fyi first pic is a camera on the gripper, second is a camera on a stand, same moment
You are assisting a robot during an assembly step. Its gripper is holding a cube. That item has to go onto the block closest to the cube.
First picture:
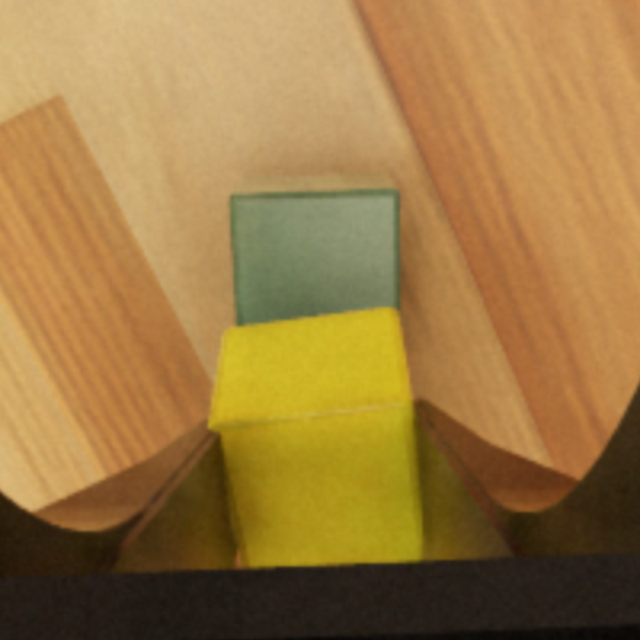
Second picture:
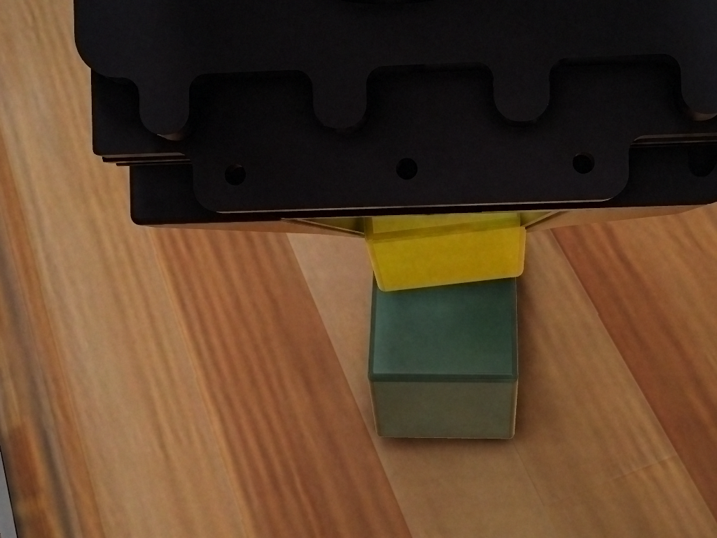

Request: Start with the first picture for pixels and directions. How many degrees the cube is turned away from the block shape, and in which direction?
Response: 6° counterclockwise
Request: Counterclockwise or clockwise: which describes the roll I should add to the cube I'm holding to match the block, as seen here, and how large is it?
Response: Clockwise, 6°.
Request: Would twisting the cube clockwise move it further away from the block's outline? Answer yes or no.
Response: No
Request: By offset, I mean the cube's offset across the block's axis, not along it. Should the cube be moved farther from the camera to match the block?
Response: No
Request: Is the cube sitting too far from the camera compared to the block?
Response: Yes
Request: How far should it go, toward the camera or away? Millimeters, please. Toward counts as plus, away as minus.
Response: +1.6 mm
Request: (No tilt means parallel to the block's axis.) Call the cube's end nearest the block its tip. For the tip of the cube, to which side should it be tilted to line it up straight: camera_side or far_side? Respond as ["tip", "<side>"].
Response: ["tip", "far_side"]
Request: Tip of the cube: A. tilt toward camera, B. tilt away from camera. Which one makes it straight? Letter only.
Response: B
